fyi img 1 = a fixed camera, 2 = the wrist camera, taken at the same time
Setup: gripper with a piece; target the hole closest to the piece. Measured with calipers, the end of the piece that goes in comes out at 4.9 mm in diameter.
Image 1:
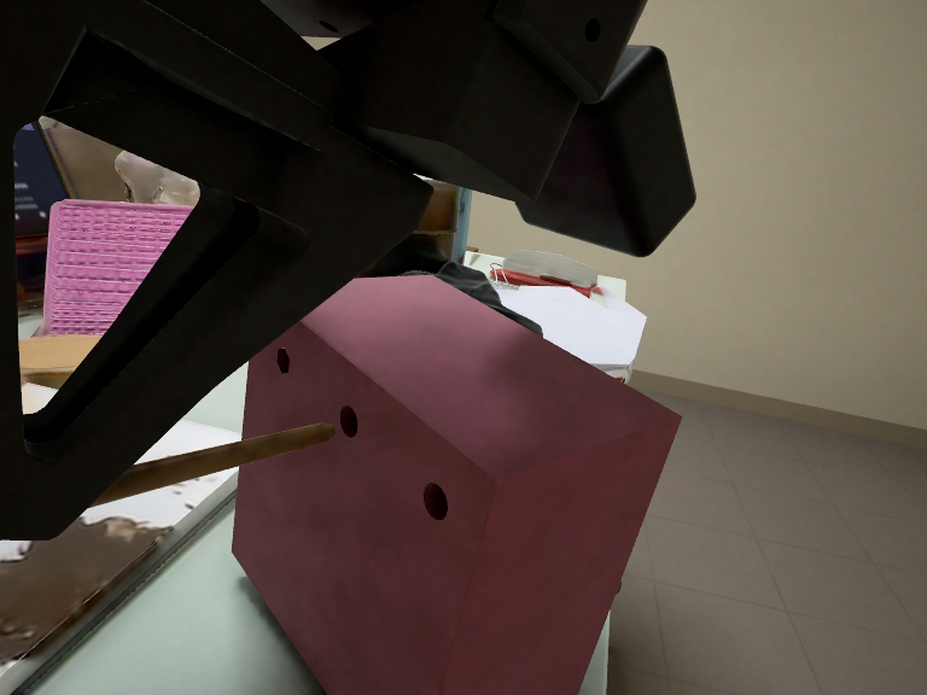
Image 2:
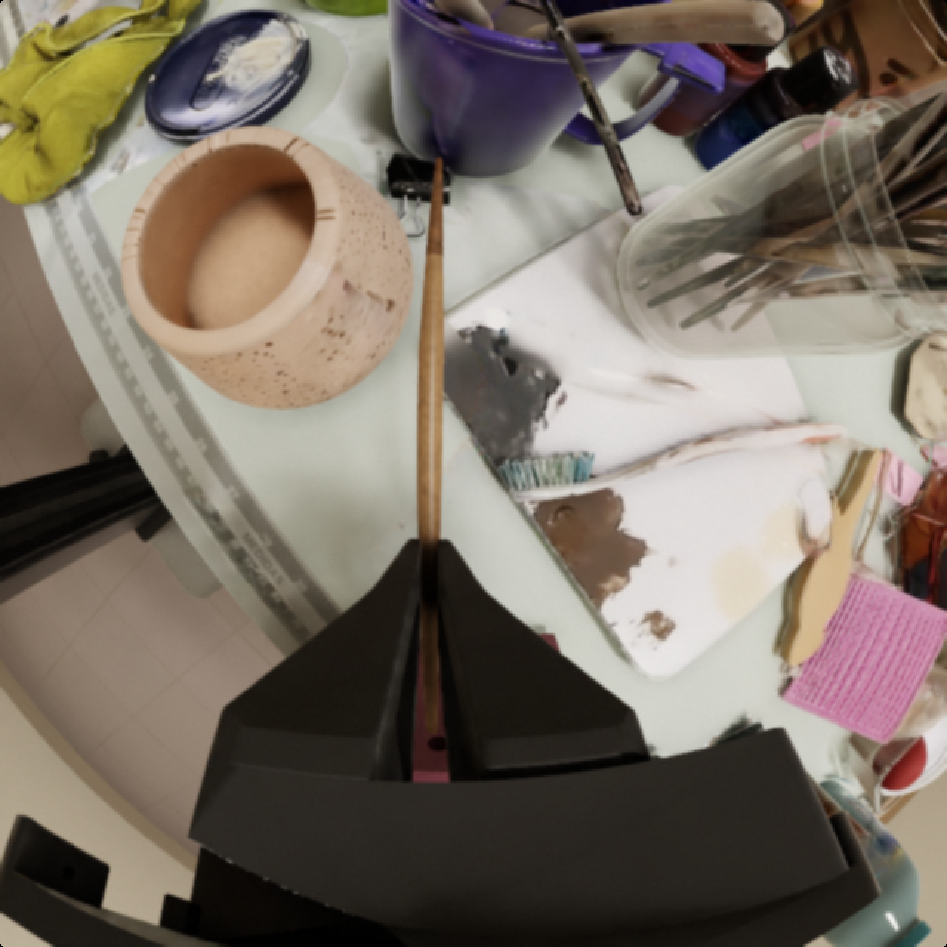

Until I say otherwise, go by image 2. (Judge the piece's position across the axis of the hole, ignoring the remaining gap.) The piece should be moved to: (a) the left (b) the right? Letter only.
b
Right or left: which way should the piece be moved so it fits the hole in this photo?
right
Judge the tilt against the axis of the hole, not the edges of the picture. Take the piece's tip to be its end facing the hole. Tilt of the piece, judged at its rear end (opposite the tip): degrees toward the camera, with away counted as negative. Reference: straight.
-2.1°
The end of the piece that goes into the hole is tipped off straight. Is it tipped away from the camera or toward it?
toward
